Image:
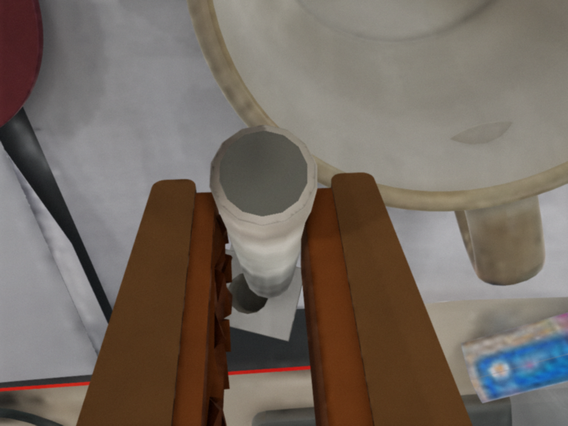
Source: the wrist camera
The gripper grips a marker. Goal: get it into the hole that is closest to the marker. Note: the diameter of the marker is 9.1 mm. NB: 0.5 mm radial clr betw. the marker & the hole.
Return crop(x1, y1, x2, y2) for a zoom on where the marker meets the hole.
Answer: crop(200, 210, 350, 360)
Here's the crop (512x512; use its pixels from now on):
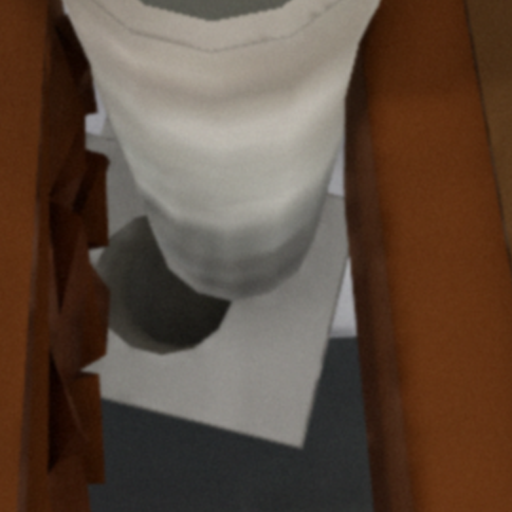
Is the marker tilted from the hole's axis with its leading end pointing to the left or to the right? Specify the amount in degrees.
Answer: 0°
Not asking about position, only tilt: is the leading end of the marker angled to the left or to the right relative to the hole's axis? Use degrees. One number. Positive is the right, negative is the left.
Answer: 0
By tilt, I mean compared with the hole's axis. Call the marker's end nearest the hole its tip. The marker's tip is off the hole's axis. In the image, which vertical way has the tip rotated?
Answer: Down
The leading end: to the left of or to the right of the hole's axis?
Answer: right
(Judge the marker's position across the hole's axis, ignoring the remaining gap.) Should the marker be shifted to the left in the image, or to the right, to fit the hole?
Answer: It should be shifted to the left.
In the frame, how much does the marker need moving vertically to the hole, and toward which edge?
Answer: 3 mm, toward the bottom edge
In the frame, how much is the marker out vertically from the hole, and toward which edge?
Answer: 3 mm, toward the top edge
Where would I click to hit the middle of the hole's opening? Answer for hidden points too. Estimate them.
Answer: (164, 282)
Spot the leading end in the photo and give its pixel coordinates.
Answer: (235, 220)
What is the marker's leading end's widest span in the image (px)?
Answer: 163
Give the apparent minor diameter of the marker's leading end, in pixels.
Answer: 158
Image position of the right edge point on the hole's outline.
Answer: (235, 282)
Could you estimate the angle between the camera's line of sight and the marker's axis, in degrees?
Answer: 7
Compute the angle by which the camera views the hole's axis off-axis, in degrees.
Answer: 3
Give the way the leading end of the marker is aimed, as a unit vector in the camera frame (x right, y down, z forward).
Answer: [-0.02, 0.23, 0.97]
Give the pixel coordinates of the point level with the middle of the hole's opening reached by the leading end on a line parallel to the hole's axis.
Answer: (237, 241)
